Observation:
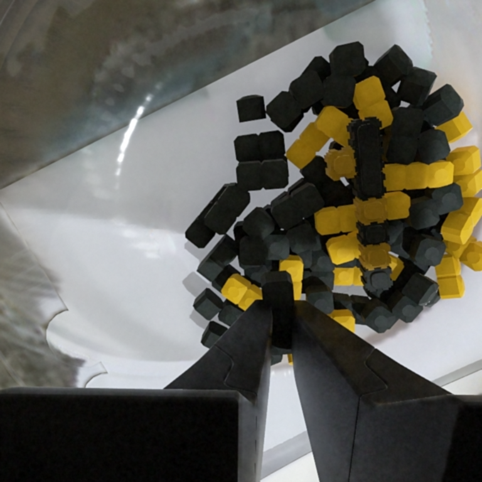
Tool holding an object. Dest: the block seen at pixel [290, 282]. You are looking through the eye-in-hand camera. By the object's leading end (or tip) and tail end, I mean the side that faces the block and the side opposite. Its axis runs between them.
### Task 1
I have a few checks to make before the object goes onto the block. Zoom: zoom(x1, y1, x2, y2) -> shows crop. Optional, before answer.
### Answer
zoom(200, 230, 340, 370)
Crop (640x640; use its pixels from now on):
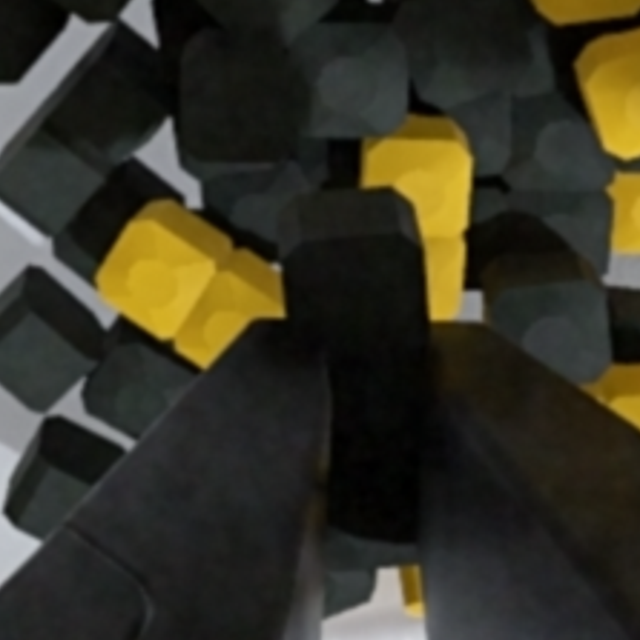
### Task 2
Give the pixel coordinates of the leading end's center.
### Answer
[357, 353]
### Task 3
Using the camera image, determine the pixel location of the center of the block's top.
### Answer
[414, 238]
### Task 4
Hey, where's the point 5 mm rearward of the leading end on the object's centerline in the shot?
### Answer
[363, 396]
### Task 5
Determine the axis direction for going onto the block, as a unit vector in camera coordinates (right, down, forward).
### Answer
[0.04, -0.29, 0.96]
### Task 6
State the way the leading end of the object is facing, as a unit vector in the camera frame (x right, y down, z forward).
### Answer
[0.02, -0.35, 0.94]
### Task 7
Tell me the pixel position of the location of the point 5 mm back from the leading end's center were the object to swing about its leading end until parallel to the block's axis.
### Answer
[361, 391]
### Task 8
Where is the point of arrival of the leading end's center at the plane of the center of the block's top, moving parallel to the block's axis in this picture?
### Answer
[346, 247]
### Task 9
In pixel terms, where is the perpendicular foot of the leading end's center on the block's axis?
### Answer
[435, 343]
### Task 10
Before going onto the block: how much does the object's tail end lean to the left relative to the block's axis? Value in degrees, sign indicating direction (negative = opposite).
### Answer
-1
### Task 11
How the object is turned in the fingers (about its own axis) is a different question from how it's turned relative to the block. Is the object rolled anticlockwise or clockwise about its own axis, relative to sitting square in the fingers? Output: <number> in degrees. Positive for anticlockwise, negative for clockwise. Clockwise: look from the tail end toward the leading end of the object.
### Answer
+7
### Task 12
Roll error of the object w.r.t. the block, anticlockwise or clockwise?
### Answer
Anticlockwise
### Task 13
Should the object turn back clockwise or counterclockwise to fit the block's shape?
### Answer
clockwise
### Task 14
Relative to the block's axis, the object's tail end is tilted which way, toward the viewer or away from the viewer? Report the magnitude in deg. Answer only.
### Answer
Away, 4 degrees
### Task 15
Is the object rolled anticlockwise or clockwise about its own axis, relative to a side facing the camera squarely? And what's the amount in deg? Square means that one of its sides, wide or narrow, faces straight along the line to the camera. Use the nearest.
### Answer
Clockwise, 3 degrees
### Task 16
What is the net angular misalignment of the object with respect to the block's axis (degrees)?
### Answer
4 degrees
